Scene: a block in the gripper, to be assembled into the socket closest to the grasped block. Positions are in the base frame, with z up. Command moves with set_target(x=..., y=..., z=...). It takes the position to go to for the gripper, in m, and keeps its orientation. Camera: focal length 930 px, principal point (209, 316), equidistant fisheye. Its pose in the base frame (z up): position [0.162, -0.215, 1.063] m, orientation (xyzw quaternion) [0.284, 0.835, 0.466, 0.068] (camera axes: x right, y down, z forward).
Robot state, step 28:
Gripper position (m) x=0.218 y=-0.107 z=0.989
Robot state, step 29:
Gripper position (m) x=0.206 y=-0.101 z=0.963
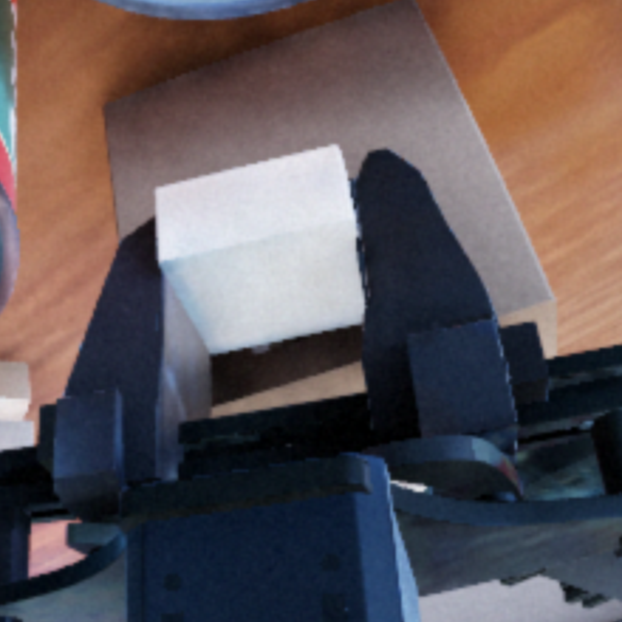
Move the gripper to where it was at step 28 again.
set_target(x=0.218, y=-0.107, z=0.989)
